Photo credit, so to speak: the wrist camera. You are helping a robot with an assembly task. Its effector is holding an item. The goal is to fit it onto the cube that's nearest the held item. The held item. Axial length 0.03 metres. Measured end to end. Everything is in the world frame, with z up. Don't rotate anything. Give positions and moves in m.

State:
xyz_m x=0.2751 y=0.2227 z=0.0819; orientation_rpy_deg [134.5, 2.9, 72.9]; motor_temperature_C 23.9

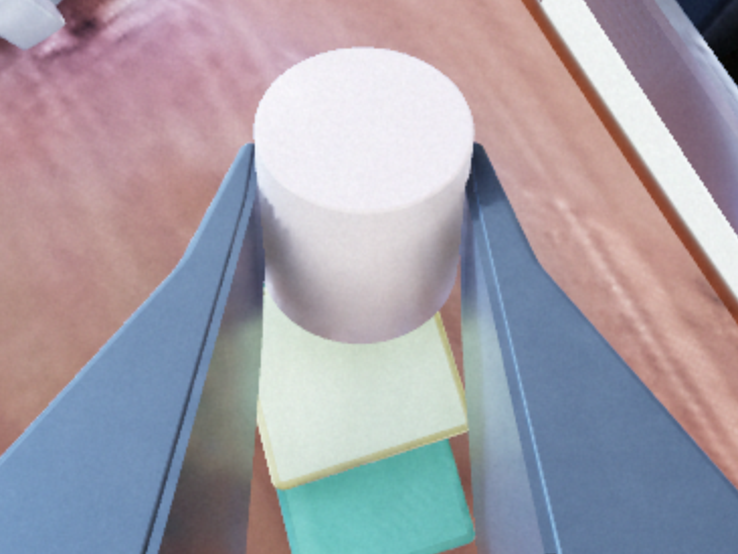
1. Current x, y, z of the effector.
x=0.2751 y=0.2227 z=0.0819
